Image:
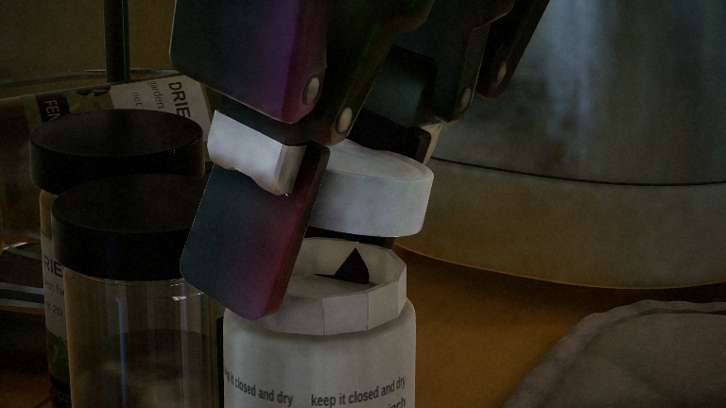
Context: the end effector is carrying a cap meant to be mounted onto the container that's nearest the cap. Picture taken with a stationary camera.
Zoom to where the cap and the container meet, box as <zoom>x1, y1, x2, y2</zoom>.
<zoom>130, 90, 440, 400</zoom>
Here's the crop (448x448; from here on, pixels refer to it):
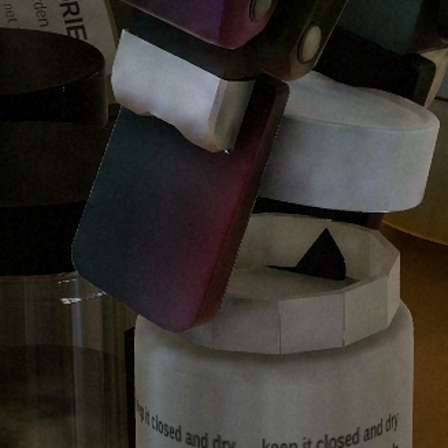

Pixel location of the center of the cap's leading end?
(278,169)

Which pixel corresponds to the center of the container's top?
(274,254)

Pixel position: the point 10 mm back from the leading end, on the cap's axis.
(292,102)

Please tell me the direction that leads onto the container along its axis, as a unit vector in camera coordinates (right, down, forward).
[0.00, 0.95, 0.32]

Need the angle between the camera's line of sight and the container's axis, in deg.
69.4

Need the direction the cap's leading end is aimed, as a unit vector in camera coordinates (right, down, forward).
[-0.21, 0.96, 0.19]

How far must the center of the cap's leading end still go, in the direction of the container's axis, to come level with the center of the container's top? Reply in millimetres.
13.1 mm

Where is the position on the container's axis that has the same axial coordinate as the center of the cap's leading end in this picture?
(273,168)

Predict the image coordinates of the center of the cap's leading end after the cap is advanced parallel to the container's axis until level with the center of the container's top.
(278,256)

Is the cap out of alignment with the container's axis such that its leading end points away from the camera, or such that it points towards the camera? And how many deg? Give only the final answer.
7.1 deg towards

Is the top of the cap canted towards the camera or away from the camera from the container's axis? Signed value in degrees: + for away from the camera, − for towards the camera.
+7.1
